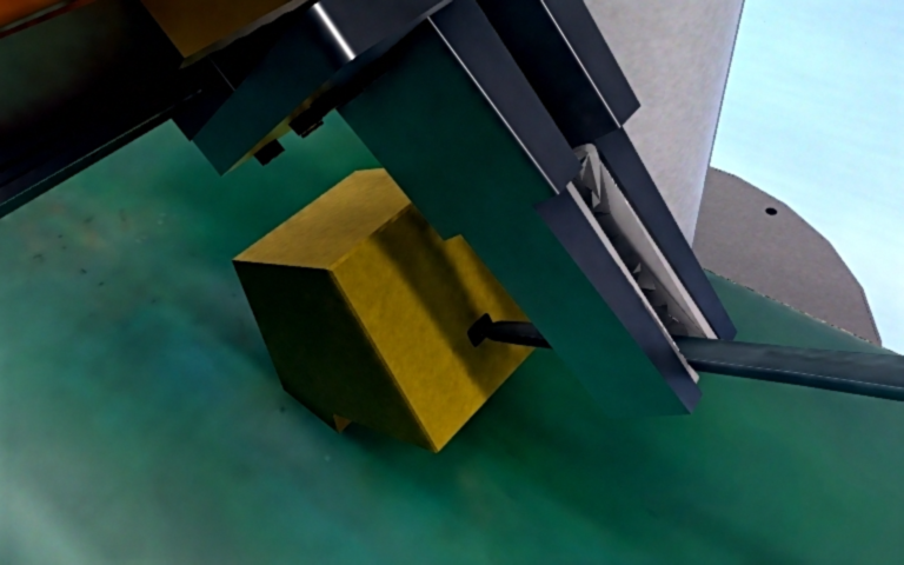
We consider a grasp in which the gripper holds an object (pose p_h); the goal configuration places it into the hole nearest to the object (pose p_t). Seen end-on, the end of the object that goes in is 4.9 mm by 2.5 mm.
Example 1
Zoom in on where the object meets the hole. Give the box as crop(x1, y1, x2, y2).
crop(440, 270, 560, 390)
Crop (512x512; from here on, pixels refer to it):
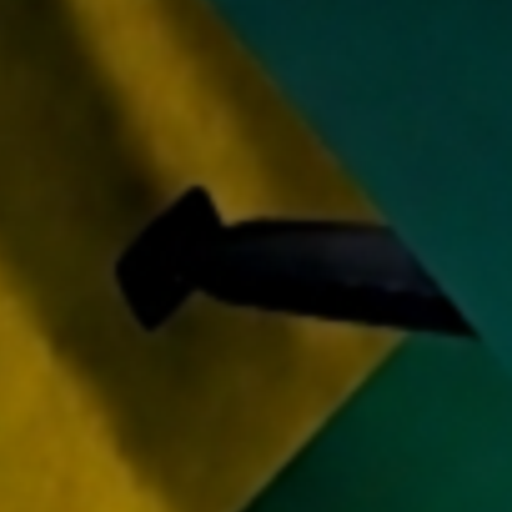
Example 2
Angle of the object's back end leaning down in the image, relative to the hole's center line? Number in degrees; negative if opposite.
-2
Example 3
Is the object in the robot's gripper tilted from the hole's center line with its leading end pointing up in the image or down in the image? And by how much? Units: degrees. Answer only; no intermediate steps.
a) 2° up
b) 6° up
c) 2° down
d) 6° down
c
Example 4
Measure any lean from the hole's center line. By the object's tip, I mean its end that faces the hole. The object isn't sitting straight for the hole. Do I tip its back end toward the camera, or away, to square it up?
Toward
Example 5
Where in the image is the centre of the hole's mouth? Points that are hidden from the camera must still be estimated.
(174, 257)
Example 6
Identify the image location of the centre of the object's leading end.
(178, 255)
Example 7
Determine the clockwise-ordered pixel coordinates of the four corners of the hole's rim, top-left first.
(109, 265), (200, 176), (236, 248), (147, 338)
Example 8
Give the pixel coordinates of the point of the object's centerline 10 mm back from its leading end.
(346, 275)
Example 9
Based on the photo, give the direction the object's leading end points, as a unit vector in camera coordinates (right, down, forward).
[-0.71, -0.04, 0.71]
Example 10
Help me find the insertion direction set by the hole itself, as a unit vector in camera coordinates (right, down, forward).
[-0.64, -0.06, 0.76]
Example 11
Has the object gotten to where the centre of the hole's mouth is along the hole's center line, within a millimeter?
Yes
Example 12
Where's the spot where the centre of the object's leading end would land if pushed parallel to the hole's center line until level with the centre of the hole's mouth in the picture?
(173, 254)
